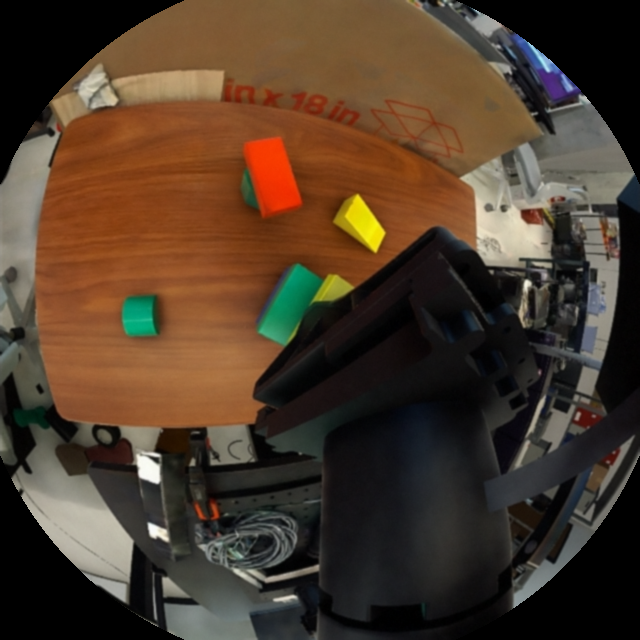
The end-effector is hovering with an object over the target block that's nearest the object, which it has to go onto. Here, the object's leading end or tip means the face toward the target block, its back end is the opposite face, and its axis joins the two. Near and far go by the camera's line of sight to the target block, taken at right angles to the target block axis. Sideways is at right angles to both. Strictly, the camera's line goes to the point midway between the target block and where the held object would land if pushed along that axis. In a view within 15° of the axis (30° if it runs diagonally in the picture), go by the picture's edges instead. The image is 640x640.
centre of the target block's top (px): [292, 306]
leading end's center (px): [322, 318]
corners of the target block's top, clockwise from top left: [297, 262], [326, 281], [289, 349], [257, 332]
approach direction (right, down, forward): [-0.38, -0.17, 0.91]
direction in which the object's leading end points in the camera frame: [-0.35, -0.21, 0.91]
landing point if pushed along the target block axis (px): [316, 316]
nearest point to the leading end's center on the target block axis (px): [297, 308]

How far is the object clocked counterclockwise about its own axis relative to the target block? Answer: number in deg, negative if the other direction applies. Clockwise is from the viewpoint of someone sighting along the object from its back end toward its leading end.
-1

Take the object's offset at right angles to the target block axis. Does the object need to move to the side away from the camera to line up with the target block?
No

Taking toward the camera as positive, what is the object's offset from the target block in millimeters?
-21.1 mm
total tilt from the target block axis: 3°
